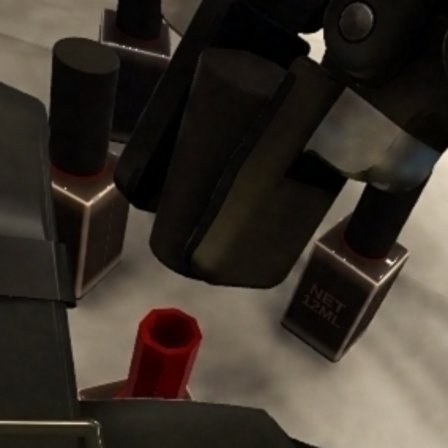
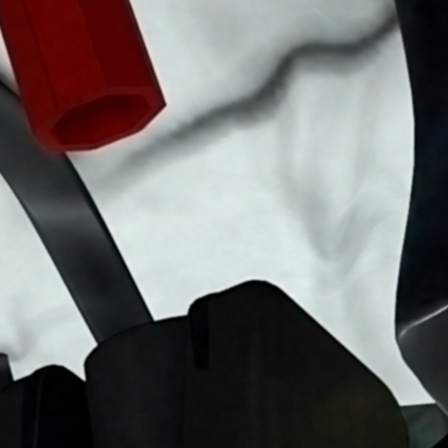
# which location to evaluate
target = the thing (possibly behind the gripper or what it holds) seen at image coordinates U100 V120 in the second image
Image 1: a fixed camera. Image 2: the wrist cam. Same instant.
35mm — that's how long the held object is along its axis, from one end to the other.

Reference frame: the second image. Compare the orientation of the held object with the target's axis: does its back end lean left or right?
Left
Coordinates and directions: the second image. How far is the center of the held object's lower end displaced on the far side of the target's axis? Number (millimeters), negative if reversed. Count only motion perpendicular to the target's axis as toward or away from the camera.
-0.6
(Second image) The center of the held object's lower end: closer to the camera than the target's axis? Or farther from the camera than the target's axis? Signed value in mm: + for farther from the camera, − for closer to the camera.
-0.6
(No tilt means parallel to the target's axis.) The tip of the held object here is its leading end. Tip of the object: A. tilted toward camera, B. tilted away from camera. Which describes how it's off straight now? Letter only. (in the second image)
B
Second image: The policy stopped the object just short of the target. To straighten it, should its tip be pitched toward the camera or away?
Its tip should be pitched toward the camera.
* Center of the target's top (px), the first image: [171, 330]
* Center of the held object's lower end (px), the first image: [195, 253]
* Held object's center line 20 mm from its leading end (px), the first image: [227, 156]
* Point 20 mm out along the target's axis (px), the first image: [189, 261]
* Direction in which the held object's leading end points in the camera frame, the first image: [-0.39, 0.72, 0.57]
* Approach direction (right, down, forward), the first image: [-0.35, 0.62, 0.71]
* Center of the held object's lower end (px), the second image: [181, 349]
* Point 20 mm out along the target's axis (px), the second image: [168, 323]
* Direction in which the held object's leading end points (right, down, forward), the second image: [-0.13, -0.87, 0.47]
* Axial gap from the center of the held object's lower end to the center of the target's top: 22.7 mm
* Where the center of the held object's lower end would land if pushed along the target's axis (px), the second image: [103, 116]
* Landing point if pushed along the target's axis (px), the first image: [174, 332]
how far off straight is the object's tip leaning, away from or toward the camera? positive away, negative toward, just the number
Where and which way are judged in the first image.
-10°
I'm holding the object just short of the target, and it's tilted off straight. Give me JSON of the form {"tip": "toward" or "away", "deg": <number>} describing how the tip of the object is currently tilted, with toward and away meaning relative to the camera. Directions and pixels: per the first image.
{"tip": "toward", "deg": 10}
